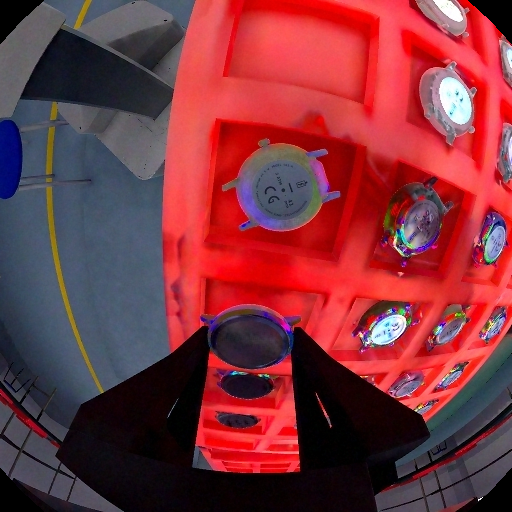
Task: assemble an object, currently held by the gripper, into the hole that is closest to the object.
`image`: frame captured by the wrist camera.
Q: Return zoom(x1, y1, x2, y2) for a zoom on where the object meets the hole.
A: zoom(100, 150, 360, 410)
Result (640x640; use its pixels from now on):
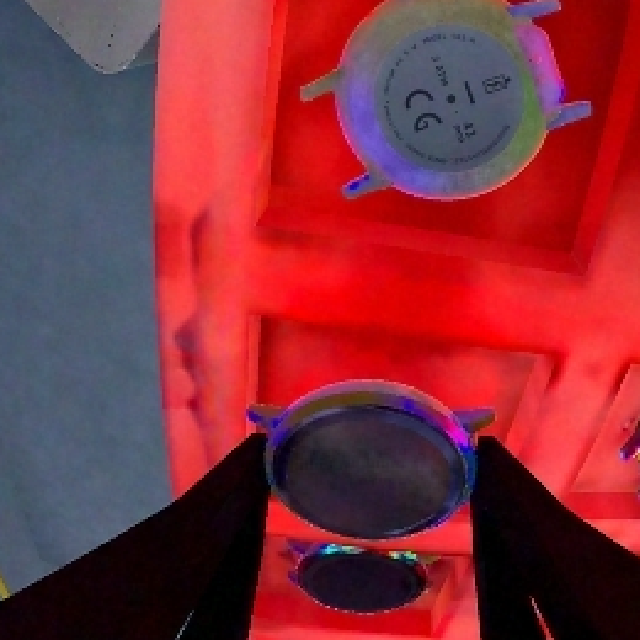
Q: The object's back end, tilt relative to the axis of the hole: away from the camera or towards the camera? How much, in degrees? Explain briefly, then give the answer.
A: Leading end at [371, 445]
10 mm back along its center line: [369, 478]
If it were straight, that would be at [369, 478]
The difference has a component of 0.6 px towards the camera
At about 3.33 px/mm, that's 0.6 / 3.33 = 0.2 mm
Its back end leans asin(0.2 / 10) = 1° that way, so its leading end points away from the camera
So: towards, 1 deg
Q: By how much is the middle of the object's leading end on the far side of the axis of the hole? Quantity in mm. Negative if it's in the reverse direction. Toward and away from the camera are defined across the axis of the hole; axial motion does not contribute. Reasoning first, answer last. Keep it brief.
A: Leading end at [371, 445], hole at [386, 433]
Gap along the axis ≈ 12.5 mm
Pushed straight in, it lands at [374, 408]
Its miss has a component of 24.5 px towards the camera
Scale that way ≈ 3.16 px/mm
Offset = 24.5 / 3.16 = 7.8 mm
So: -7.8
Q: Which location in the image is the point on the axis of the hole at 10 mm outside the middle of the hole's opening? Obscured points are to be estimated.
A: [385, 462]
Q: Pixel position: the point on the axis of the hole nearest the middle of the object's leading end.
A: [384, 470]
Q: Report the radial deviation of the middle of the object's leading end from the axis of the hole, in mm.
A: 8.3 mm
